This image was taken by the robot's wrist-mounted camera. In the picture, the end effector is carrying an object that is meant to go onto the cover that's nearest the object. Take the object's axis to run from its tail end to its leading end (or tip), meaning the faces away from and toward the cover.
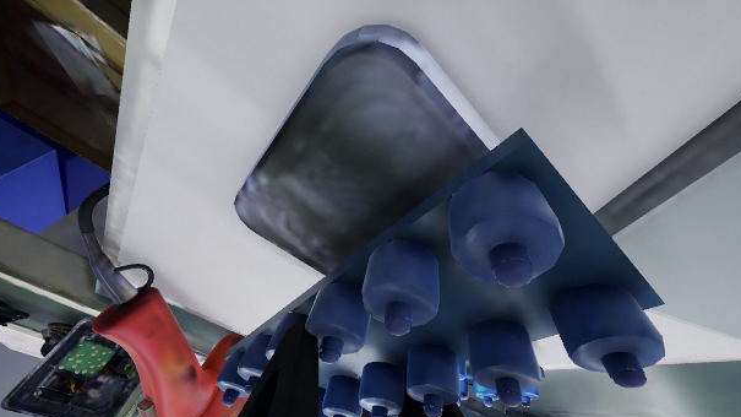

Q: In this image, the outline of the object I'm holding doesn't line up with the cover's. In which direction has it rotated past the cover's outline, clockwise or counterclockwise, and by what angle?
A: Counterclockwise, 2°.
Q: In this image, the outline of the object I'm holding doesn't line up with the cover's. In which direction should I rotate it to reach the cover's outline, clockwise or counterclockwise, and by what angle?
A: Clockwise, 2°.
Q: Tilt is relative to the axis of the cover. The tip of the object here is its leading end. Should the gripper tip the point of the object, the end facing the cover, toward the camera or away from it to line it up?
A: Toward the camera
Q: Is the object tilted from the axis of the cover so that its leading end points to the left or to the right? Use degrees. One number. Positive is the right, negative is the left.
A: -1
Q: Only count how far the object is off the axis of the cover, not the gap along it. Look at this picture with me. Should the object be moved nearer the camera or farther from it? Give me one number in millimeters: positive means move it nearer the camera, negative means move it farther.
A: +18.1 mm
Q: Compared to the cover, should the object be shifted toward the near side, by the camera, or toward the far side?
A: Toward the near side, 18.1 mm.
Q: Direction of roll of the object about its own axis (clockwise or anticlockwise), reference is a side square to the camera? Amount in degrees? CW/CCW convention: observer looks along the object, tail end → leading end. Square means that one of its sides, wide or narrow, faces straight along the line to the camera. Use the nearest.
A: Clockwise, 35 deg
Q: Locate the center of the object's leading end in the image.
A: [369, 327]
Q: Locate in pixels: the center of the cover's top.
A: [378, 231]
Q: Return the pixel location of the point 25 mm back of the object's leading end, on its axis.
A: [357, 395]
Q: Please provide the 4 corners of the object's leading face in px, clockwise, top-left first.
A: [230, 348], [521, 127], [650, 285], [321, 391]
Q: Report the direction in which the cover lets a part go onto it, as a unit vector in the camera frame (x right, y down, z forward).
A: [0.19, -0.70, 0.69]
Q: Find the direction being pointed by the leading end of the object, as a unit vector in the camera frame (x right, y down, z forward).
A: [0.16, -0.61, 0.78]
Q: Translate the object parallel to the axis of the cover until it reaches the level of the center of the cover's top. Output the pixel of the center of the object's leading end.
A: [384, 256]
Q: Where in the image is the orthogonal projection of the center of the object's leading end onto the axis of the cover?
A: [360, 304]
